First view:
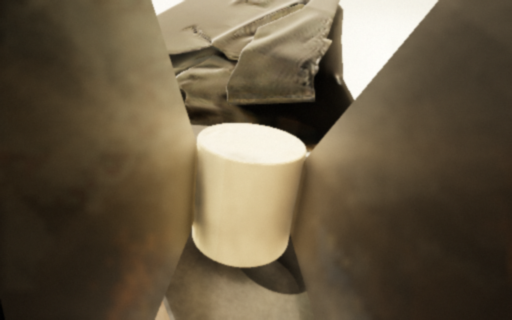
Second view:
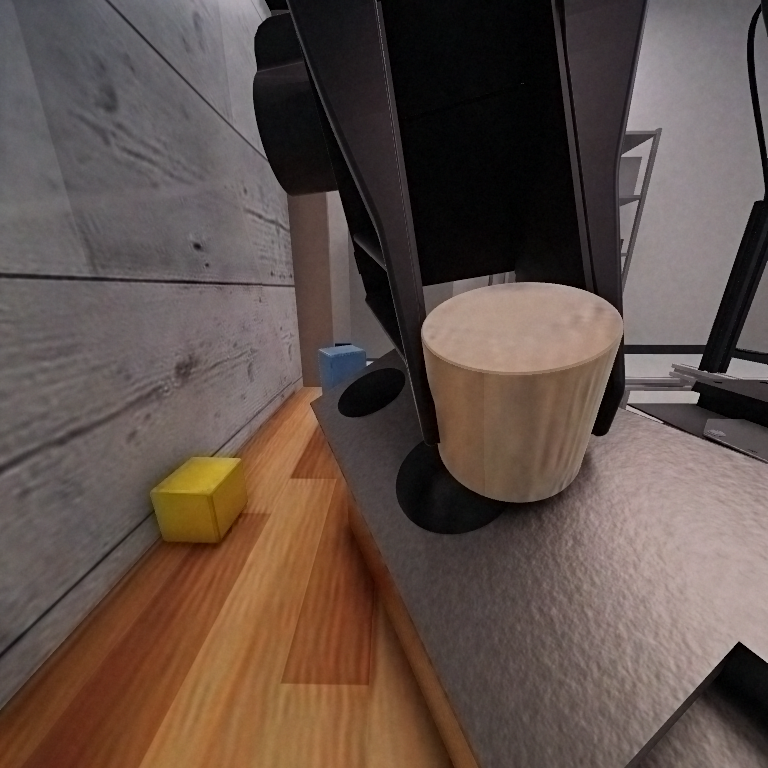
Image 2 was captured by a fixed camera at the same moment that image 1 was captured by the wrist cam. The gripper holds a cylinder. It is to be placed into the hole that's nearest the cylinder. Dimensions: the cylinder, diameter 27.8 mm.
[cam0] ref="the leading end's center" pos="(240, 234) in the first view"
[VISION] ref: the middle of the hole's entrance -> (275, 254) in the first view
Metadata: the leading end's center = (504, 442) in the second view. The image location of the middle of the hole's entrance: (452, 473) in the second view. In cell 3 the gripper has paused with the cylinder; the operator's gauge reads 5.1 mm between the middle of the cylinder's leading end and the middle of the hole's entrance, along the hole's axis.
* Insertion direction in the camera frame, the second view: [0.41, 0.76, 0.50]
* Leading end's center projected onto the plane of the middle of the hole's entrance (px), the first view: (235, 247)

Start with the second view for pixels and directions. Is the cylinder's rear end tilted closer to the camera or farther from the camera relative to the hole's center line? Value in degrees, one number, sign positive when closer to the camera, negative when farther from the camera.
5
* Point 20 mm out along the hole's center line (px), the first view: (300, 204)
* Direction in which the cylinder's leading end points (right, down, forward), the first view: [-0.12, 0.91, 0.40]
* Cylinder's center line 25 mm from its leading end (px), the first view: (250, 156)
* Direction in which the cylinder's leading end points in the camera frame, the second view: [0.21, 0.77, 0.60]

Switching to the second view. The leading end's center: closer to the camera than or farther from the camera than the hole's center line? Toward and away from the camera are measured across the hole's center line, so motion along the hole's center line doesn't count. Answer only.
Closer

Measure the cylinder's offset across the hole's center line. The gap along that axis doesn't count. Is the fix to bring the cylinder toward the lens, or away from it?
Away from the lens, 0.6 mm.
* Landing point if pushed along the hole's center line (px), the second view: (508, 458)
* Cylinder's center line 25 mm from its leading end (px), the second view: (509, 342)

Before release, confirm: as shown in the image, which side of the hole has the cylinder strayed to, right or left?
Right

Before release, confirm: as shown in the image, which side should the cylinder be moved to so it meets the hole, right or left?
Left
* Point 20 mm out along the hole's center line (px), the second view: (423, 411)
